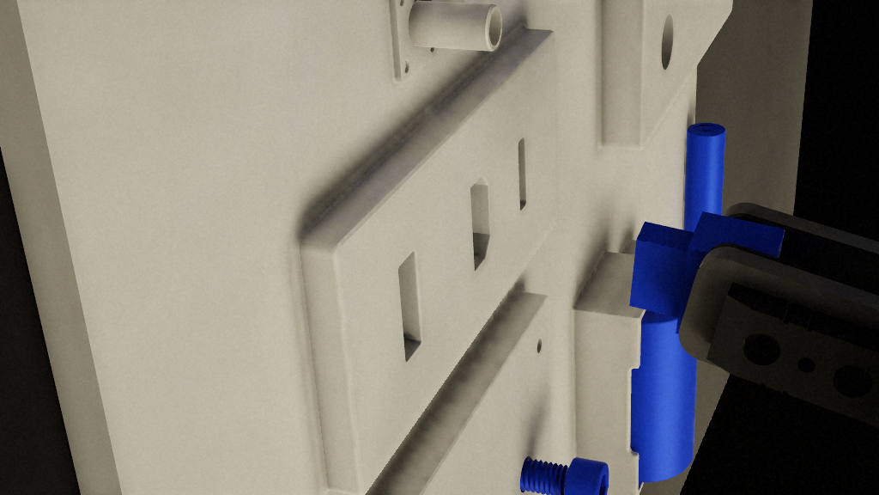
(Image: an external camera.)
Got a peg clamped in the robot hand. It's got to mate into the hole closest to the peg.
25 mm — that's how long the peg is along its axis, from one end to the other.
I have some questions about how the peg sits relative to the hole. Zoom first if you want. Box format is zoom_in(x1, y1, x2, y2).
zoom_in(430, 70, 750, 390)
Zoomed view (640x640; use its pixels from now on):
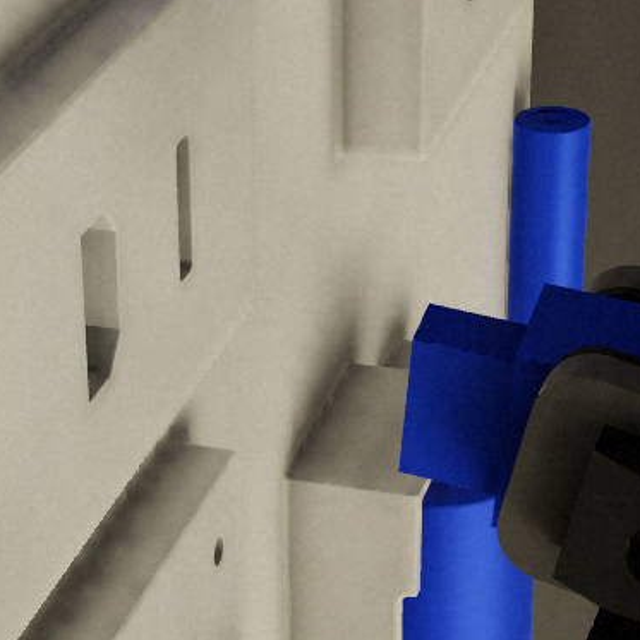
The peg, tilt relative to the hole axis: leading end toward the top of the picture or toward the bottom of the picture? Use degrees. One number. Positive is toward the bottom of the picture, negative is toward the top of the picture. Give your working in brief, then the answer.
Leading end at (416, 382)
10 mm back along its center line: (518, 405)
If it were straight, that would be at (519, 394)
The difference has a component of 11.1 px toward the bottom of the picture
At about 10.45 px/mm, that's 11.1 / 10.45 = 1.1 mm
Its rear end leans asin(1.1 / 10) = 6° that way, so its leading end points toward the top of the picture
Answer: -6
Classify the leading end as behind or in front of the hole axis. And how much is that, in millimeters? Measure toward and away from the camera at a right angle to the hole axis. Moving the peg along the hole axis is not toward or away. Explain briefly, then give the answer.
Leading end at (416, 382), hole at (103, 300)
Gap along the axis ≈ 34.0 mm
Pushed straight in, it lands at (88, 341)
Its miss has a component of 9.5 px toward the viewer
Scale that way ≈ 3.21 px/mm
Offset = 9.5 / 3.21 = 3.0 mm
Answer: In front, 3.0 mm
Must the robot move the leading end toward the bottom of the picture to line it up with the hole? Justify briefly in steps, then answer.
Leading end at (416, 382), hole at (103, 300)
Gap along the axis ≈ 34.0 mm
Pushed straight in, it lands at (88, 341)
Its miss has a component of 42.8 px toward the bottom of the picture
Scale that way ≈ 9.76 px/mm
Offset = 42.8 / 9.76 = 4.4 mm
Answer: No
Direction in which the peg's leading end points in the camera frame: [-0.93, -0.22, 0.30]
